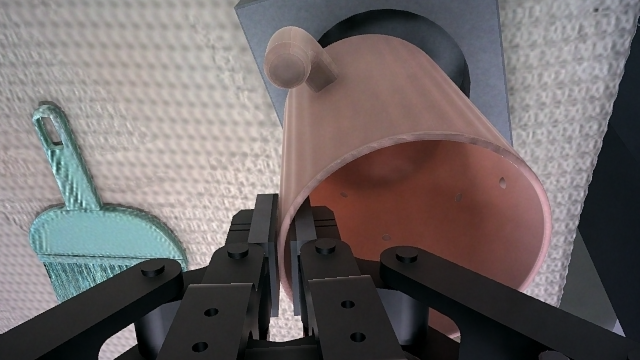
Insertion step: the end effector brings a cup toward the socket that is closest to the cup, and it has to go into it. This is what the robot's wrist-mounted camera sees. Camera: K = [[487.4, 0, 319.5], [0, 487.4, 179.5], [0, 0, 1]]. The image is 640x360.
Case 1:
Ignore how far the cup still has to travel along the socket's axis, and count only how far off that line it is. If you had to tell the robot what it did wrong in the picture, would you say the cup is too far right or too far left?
I'd say it's too far left.
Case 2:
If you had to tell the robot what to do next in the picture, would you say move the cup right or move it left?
I'd say move it right.
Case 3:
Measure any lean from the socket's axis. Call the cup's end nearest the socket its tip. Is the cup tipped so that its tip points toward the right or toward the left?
Its tip points toward the left.
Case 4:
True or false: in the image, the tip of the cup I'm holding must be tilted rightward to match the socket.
True
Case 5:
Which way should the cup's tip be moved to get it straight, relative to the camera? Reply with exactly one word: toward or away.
toward
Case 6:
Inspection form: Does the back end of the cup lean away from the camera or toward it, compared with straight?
The back end leans 4.5° toward the camera.
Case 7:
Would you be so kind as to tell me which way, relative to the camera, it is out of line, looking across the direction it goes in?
Away from the camera
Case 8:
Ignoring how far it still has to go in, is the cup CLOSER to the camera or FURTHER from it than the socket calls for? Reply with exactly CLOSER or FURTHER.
FURTHER
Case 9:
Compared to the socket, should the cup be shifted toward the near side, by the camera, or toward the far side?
Toward the near side, 6.8 mm.
